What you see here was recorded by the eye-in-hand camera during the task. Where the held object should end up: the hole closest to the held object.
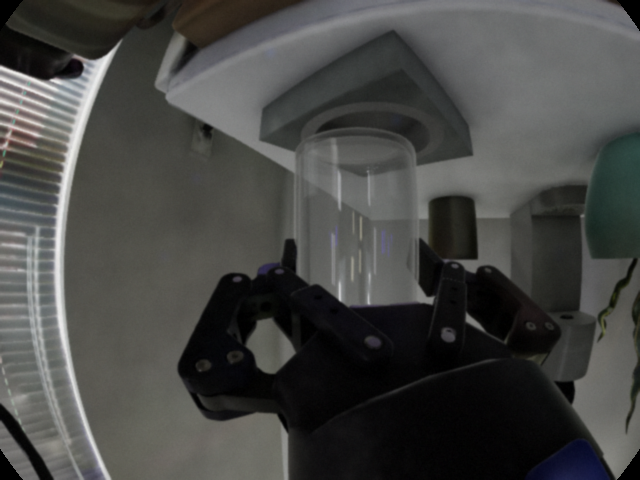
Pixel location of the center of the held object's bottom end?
(354, 146)
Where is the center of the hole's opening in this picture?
(372, 141)
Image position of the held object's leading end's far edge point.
(356, 161)
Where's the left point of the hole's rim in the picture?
(315, 142)
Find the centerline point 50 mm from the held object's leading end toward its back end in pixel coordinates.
(356, 226)
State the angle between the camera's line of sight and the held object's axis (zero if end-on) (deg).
71°
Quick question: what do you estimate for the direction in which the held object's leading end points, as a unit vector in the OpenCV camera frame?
[-0.01, -1.00, -0.03]
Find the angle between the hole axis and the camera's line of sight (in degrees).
65°
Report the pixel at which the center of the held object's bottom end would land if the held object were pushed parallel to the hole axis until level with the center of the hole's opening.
(354, 137)
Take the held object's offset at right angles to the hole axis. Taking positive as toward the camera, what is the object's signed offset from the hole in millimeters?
+6.1 mm
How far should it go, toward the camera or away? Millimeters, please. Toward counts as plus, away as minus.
-6.1 mm
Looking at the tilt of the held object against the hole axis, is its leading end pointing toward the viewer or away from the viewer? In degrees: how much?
toward, 6°
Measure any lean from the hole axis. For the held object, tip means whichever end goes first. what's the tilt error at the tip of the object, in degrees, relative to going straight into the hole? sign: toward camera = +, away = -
+6°
